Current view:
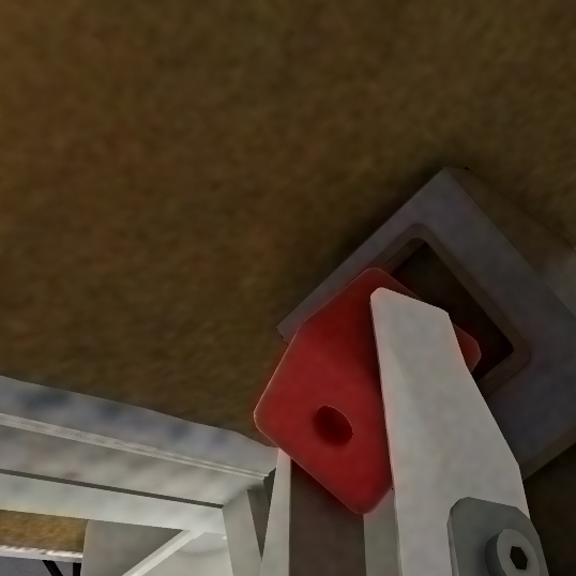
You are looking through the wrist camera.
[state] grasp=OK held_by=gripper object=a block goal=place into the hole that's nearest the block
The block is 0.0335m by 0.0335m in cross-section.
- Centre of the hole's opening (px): (412, 337)
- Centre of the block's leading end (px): (400, 347)
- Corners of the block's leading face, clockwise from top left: (375, 260), (487, 344), (423, 429), (323, 349)
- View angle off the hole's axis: 22.8 deg
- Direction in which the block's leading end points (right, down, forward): [0.44, -0.27, 0.86]
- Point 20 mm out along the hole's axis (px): (384, 355)
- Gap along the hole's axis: 10.1 mm
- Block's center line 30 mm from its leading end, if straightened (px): (349, 379)
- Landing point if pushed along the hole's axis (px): (413, 338)
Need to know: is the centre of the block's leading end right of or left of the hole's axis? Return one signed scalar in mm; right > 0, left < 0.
0.1
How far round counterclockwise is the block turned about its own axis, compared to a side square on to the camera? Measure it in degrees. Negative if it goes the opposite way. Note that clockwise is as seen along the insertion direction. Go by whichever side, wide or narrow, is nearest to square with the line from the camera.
5.3
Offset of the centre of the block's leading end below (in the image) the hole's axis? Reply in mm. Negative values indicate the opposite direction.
0.1
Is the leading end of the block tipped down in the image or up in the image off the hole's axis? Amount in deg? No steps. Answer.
Up, 16.7 deg
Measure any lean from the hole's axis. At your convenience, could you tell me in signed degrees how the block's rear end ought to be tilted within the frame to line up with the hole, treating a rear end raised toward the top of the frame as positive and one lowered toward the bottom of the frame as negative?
+16.7°
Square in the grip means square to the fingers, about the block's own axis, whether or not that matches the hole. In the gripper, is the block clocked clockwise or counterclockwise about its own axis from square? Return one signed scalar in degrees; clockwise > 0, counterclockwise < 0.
-10.7
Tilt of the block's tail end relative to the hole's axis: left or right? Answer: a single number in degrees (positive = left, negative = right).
5.2
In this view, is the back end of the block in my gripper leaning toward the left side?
Yes
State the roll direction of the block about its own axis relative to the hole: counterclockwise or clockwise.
Counterclockwise
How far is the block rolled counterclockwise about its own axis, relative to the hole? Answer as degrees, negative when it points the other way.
12.4
